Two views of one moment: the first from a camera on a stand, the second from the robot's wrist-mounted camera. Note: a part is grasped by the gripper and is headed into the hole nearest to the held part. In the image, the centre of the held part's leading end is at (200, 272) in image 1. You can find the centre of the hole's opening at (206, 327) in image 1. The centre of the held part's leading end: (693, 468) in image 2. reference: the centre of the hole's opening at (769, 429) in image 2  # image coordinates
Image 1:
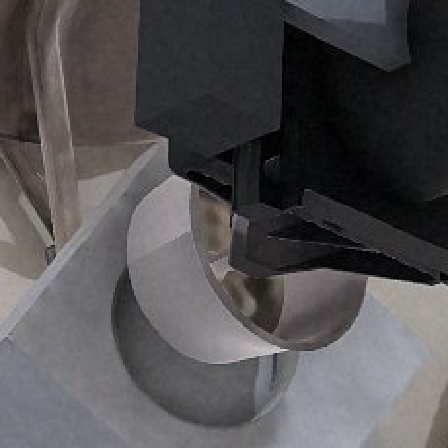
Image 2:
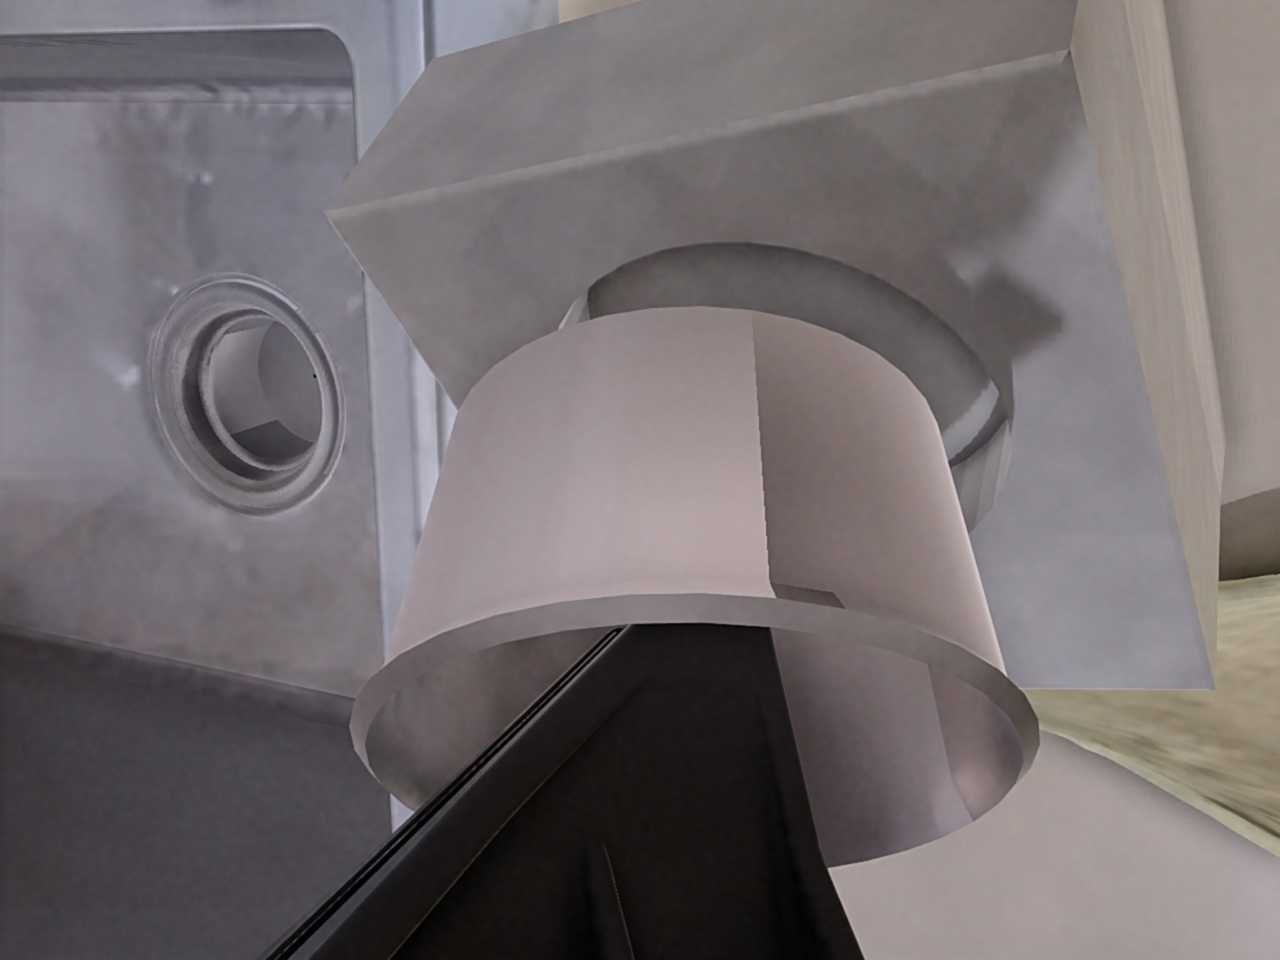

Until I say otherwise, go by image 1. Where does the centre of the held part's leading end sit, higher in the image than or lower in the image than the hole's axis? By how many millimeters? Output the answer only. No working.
Higher, 9 mm
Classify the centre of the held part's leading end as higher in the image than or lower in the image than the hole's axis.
Higher
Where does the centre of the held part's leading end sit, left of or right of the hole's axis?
Left
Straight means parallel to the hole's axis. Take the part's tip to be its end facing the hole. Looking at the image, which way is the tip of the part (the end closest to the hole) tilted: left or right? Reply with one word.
left
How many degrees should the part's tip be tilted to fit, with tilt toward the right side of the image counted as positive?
16.0°
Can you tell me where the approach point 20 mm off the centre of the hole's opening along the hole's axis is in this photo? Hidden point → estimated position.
(234, 307)
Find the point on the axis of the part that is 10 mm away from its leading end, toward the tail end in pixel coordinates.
(222, 262)
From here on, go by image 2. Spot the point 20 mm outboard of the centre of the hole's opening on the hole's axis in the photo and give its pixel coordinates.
(732, 544)
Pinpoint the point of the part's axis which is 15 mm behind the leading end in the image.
(692, 581)
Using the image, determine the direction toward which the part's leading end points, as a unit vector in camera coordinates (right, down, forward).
[0.03, -0.83, 0.56]
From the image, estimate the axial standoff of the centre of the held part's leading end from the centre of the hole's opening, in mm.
21 mm
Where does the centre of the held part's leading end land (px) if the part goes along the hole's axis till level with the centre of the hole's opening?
(737, 347)
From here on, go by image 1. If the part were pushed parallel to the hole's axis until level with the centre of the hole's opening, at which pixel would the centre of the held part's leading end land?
(172, 293)
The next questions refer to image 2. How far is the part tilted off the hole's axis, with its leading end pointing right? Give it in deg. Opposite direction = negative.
-15.7
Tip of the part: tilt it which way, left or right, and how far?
15.7° to the right
